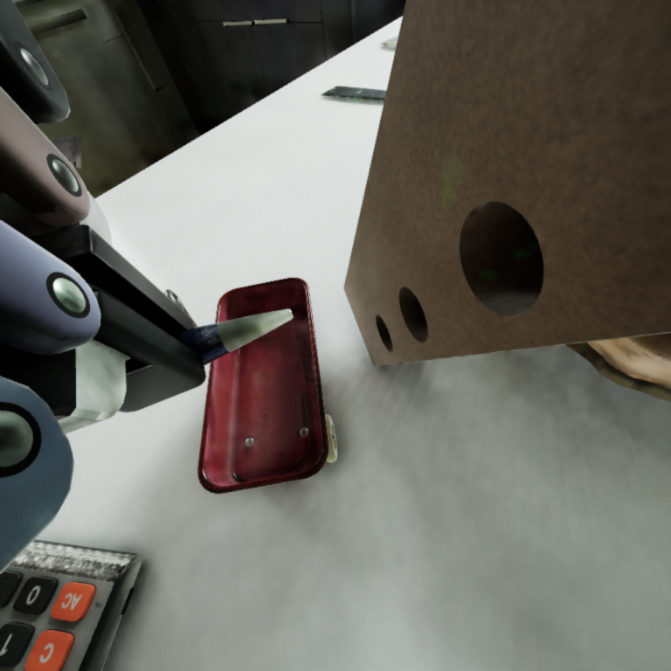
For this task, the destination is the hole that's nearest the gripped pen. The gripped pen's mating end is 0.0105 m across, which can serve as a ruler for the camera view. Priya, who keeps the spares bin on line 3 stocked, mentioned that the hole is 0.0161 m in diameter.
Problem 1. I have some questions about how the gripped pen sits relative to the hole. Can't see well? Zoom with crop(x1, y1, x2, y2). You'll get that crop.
crop(170, 40, 530, 400)
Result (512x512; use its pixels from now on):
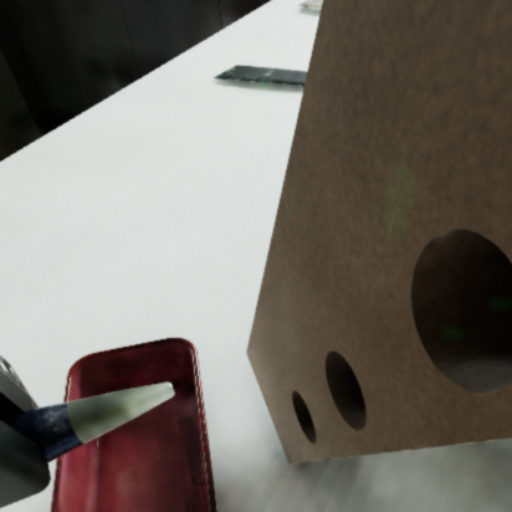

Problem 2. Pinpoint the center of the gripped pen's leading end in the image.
[173, 388]

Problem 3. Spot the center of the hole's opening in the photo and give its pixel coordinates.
[344, 391]

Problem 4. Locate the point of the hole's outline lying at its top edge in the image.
[330, 351]

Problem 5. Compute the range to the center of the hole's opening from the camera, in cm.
8.2 cm

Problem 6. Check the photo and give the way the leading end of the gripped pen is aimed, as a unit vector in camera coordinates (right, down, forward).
[0.94, -0.34, 0.07]

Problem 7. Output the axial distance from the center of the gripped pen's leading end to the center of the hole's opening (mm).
30.3 mm

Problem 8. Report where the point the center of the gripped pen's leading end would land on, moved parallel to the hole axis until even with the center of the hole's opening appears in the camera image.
[319, 336]

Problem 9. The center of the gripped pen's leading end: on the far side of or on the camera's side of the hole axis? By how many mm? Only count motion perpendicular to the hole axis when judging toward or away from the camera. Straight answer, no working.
far side, 3.4 mm

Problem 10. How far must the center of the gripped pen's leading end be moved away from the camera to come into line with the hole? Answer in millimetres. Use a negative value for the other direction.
-3.4
